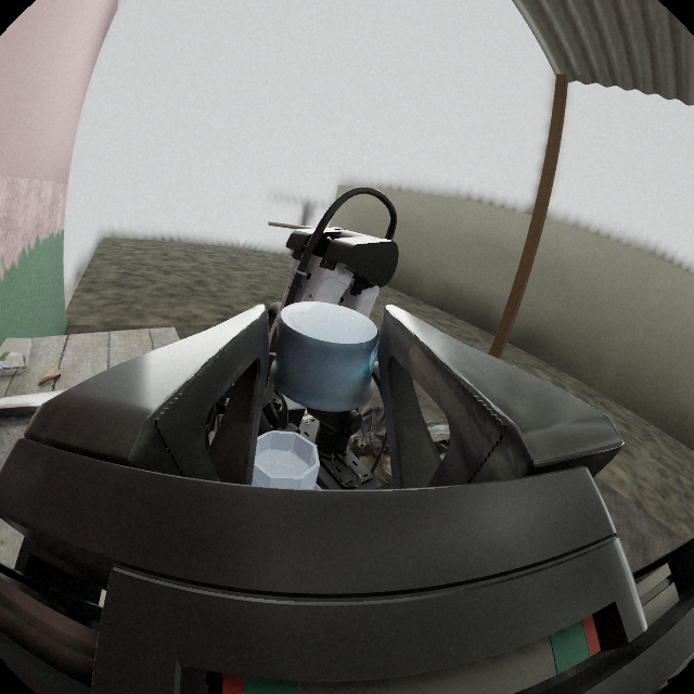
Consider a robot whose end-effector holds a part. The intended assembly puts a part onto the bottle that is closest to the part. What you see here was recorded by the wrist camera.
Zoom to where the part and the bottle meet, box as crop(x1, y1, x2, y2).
crop(160, 250, 420, 510)
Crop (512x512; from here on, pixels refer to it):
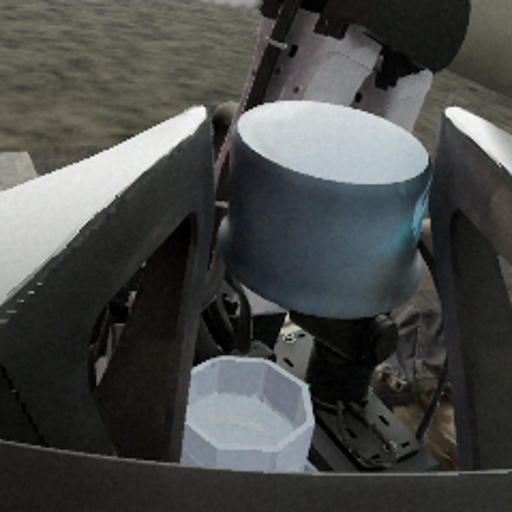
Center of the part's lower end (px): (319, 253)
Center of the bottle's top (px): (246, 399)
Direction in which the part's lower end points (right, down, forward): [-0.19, 0.87, 0.46]
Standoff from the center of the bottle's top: 35.2 mm
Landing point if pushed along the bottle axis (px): (287, 408)
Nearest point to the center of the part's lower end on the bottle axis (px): (271, 243)
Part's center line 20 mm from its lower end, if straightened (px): (344, 140)
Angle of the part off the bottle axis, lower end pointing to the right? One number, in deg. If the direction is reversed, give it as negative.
1
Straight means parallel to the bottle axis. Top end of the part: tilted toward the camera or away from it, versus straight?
Toward
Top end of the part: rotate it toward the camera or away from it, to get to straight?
Away
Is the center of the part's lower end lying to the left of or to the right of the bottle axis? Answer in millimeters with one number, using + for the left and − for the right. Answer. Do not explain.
-8.3
